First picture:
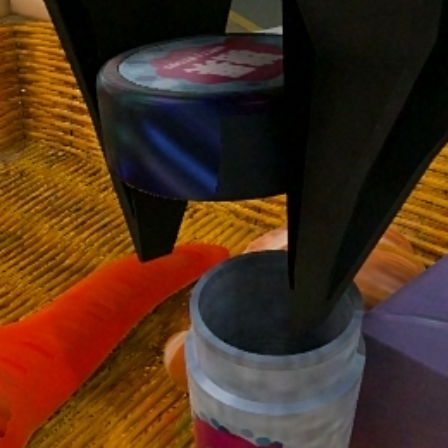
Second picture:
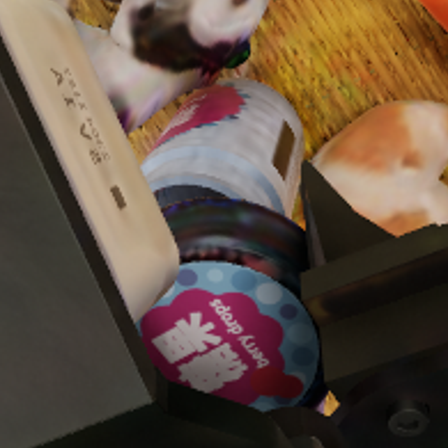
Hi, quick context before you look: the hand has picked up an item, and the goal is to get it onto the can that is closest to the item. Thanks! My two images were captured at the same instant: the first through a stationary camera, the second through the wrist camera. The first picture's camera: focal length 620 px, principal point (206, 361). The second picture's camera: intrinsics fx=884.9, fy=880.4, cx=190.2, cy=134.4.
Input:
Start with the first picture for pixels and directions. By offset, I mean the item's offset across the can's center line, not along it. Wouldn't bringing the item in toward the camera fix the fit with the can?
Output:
Yes
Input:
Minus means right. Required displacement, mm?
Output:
-10.5 mm
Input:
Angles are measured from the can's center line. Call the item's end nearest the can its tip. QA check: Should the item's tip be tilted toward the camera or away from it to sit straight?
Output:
The tip should be tilted 6° away from the camera.
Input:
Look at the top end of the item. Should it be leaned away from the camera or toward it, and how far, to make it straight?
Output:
Toward the camera, 6 degrees
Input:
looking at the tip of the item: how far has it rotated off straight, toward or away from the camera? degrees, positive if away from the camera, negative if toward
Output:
-6°
